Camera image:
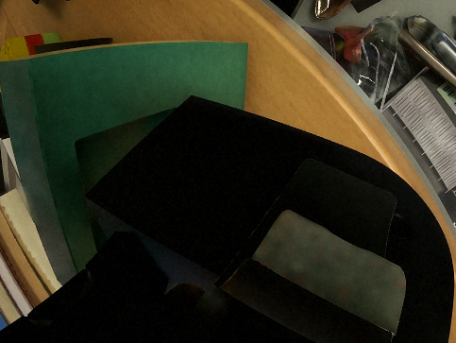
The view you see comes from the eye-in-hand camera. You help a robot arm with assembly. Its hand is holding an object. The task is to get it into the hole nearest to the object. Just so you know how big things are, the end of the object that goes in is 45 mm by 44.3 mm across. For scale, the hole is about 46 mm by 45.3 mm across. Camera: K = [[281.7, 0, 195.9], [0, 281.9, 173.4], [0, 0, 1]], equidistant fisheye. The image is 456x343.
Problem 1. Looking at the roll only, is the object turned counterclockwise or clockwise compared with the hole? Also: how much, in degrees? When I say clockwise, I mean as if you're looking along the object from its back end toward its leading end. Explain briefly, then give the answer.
Across its leading end, its midline runs from (109, 244) to (192, 147)
Matched to the hole, that would run from (104, 228) to (192, 162)
So it's rolled about 18° counterclockwise
Answer: Counterclockwise, 18 degrees

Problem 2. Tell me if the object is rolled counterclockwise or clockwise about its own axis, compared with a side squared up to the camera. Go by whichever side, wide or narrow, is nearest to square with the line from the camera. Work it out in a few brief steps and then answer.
Across its leading end, its midline runs from (109, 244) to (192, 147)
Square to the camera, that would run from (126, 254) to (185, 126)
So it's rolled about 31° clockwise
Answer: Clockwise

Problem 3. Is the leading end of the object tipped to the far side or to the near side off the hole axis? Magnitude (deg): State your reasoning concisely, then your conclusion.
If it were straight, the object would be seen about 52° from end-on
It's seen about 62° from end-on
Its back end leans 62 - 52 = 10° to the far side, so its leading end points to the near side
Answer: Near side, 10 degrees

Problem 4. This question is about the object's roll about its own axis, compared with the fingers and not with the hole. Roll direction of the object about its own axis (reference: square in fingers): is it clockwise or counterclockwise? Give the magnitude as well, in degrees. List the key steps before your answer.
Across its leading end, its midline runs from (109, 244) to (192, 147)
Square in the fingers, that would run from (107, 239) to (193, 152)
So it's rolled about 7° counterclockwise
Answer: Counterclockwise, 7 degrees

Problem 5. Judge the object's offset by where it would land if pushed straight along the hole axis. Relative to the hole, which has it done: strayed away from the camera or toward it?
toward

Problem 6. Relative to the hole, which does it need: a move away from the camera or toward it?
away

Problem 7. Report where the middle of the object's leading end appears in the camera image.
(155, 190)

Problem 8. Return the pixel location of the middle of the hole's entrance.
(137, 179)

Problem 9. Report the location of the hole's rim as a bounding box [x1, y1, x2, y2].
[73, 106, 178, 255]

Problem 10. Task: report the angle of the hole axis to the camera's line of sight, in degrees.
47 degrees

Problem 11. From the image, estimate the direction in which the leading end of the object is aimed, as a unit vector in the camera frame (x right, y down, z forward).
[-0.86, -0.35, 0.37]

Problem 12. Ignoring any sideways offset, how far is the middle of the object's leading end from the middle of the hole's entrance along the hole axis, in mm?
16.9 mm
